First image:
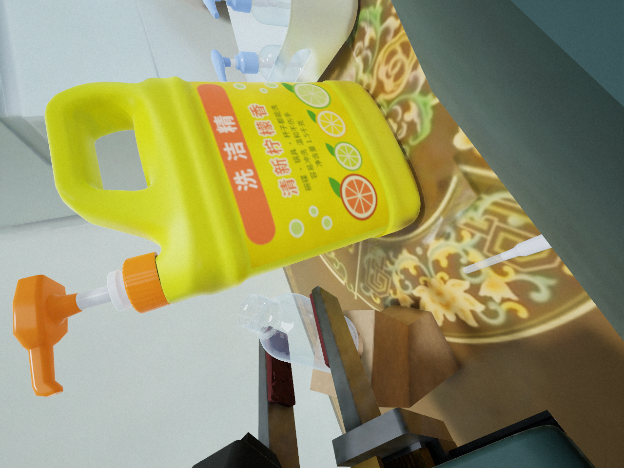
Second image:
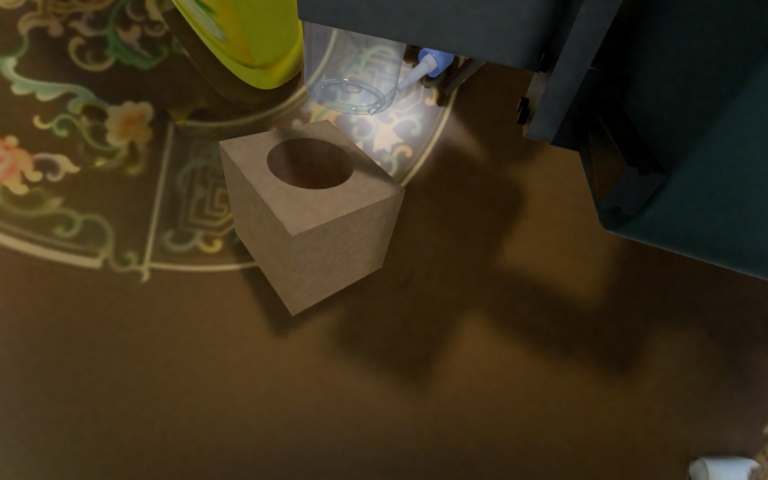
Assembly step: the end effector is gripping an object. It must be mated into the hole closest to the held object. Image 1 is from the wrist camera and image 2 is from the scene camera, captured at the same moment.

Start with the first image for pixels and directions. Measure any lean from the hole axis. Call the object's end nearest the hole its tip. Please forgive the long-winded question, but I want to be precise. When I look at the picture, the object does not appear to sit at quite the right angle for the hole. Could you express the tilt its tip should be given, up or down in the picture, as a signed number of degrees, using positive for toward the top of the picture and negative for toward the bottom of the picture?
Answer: +3°

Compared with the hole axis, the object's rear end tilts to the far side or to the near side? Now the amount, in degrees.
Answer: near side, 1 deg

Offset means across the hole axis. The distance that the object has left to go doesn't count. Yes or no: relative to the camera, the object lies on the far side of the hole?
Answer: No
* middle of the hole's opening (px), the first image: [342, 347]
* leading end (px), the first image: [337, 343]
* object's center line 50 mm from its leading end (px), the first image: [282, 322]
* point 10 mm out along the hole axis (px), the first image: [334, 344]
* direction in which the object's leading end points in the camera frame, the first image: [0.65, 0.48, 0.59]
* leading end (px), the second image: [349, 97]
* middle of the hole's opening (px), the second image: [311, 161]
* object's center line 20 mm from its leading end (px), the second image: [355, 39]
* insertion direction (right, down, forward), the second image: [-0.20, 0.66, 0.73]
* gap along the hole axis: 26.2 mm
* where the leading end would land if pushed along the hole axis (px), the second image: [342, 153]
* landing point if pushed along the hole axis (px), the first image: [359, 349]

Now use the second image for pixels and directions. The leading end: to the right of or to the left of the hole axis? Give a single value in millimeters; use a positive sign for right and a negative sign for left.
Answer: 12.9

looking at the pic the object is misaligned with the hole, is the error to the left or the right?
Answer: to the right
